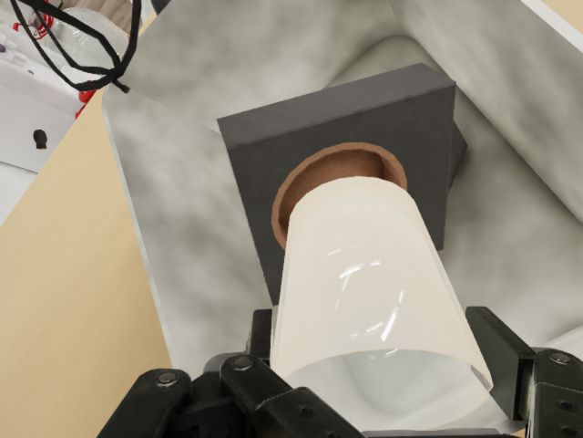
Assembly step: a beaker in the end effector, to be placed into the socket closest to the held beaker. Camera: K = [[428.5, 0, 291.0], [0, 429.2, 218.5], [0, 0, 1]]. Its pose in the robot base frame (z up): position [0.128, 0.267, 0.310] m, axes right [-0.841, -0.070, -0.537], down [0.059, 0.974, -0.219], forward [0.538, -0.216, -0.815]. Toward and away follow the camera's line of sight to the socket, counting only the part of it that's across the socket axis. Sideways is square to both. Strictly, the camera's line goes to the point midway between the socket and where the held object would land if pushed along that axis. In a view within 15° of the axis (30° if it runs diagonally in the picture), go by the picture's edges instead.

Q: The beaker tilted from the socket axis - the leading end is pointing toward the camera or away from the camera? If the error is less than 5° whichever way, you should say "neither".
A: neither
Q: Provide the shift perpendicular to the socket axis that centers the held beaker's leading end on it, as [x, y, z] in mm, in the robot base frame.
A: [0.0, 0.0, 0.0]
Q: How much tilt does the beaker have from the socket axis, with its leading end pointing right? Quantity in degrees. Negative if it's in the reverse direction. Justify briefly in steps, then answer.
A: Leading end at (352, 225)
50 mm back along its center line: (366, 320)
If it were straight, that would be at (403, 303)
The difference has a component of 41.2 px left
At about 2.64 px/mm, that's 41.2 / 2.64 = 15.6 mm
Its rear end leans asin(15.6 / 50) = 18° that way, so its leading end points right
Answer: 18
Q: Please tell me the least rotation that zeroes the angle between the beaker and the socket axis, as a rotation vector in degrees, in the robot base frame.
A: [1, -8, 17]
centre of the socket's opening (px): (341, 208)
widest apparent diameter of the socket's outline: 132 px
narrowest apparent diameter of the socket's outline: 99 px
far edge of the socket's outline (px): (366, 246)
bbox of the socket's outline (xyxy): [278, 148, 401, 259]
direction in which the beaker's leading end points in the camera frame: [0.00, -0.71, 0.70]
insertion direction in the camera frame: [-0.27, -0.57, 0.78]
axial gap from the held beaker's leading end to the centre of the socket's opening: 14.9 mm
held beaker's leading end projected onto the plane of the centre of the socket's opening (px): (341, 208)
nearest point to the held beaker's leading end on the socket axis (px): (352, 225)
